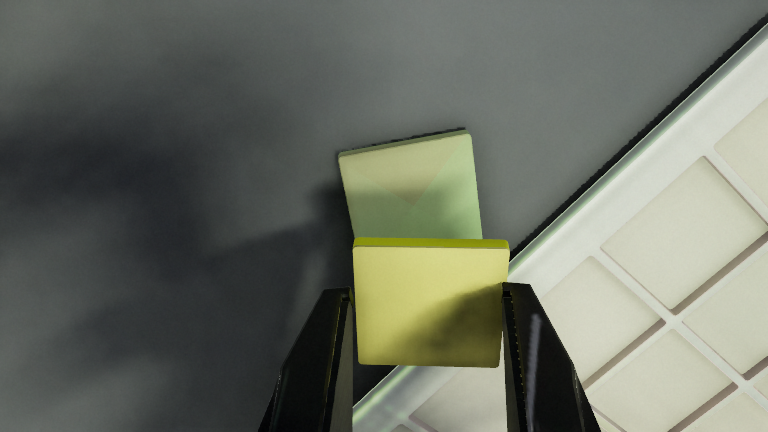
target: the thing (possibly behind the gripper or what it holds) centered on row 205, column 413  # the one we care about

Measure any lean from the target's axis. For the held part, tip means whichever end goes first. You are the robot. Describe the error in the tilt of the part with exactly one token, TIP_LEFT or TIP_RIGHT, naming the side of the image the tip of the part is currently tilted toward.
TIP_RIGHT
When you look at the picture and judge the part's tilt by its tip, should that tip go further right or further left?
The tip should go further left.
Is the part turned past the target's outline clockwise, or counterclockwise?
clockwise
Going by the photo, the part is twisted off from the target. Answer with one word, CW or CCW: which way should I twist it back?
CCW
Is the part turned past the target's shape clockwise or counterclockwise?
clockwise
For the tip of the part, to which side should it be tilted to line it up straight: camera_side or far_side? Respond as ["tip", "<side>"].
["tip", "far_side"]
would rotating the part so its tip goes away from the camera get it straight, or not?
yes
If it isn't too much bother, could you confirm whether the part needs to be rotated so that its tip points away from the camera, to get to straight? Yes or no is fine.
Yes
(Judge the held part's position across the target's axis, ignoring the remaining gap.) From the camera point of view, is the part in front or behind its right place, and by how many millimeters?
Behind, 9.2 mm
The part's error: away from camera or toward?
Away from the camera.
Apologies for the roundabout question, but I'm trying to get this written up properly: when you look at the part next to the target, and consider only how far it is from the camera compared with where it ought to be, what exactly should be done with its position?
Move it closer to the camera
